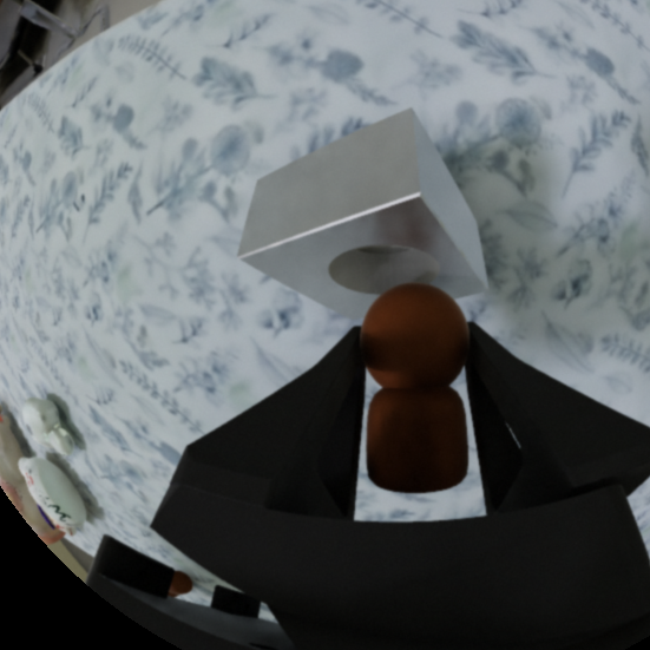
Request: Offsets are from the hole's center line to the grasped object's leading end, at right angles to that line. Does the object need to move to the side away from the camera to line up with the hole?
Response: No

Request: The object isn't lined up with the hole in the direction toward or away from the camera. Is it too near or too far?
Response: Too far

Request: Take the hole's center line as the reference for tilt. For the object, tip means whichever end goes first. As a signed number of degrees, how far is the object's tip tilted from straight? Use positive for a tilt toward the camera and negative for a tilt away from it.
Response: +7.8°

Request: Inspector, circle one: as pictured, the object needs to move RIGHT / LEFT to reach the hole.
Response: Left

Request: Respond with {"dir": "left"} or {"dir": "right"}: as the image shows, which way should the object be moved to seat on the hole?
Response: {"dir": "left"}
